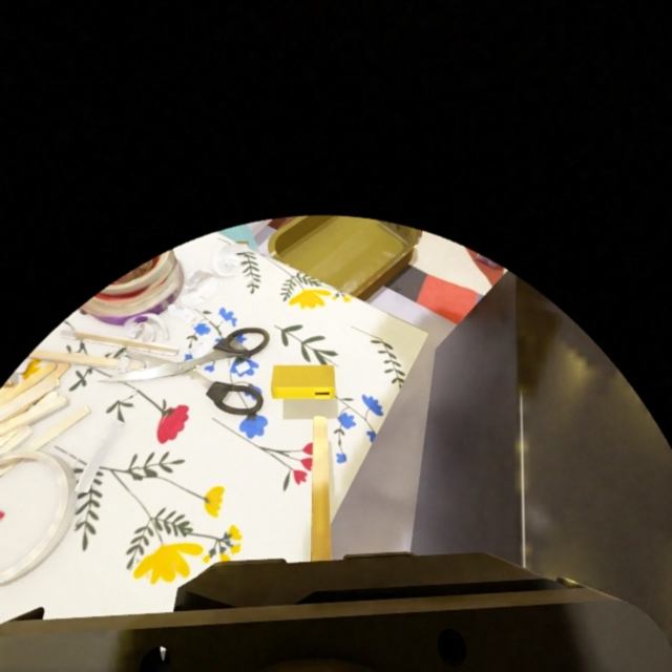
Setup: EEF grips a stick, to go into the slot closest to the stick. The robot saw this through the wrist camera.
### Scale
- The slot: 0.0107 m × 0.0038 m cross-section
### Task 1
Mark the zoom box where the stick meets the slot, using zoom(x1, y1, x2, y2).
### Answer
zoom(260, 370, 370, 480)
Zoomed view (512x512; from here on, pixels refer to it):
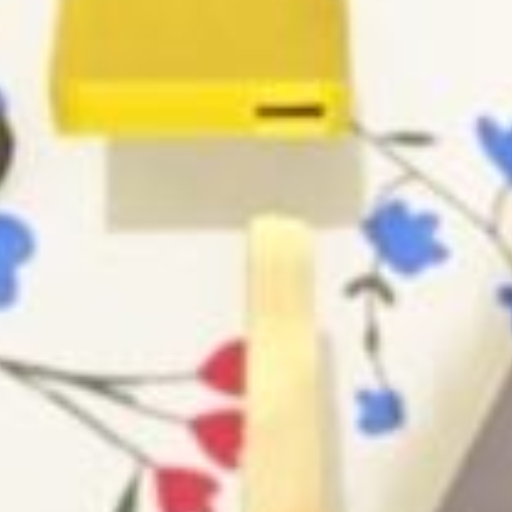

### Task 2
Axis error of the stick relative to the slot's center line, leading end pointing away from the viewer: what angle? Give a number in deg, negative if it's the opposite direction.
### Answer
8

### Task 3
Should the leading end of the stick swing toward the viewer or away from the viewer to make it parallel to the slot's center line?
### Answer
toward

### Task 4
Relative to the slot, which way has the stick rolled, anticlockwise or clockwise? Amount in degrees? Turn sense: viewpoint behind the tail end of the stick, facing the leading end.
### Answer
Unclear from this view: probably between 33° clockwise and 1° clockwise. I'd look again from closer, or from another side.

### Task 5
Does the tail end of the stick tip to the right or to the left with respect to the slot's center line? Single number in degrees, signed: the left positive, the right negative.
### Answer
0

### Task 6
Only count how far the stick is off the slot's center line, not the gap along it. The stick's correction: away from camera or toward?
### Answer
Toward the camera.
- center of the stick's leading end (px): (279, 222)
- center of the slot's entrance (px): (291, 111)
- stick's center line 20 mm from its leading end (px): (280, 339)
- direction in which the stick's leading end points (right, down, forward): [-0.05, -0.56, 0.83]
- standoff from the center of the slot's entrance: 17.8 mm
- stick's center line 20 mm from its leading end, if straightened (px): (281, 350)
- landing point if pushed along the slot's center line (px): (277, 123)
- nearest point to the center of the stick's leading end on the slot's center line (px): (294, 211)
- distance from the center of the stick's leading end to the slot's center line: 3.4 mm
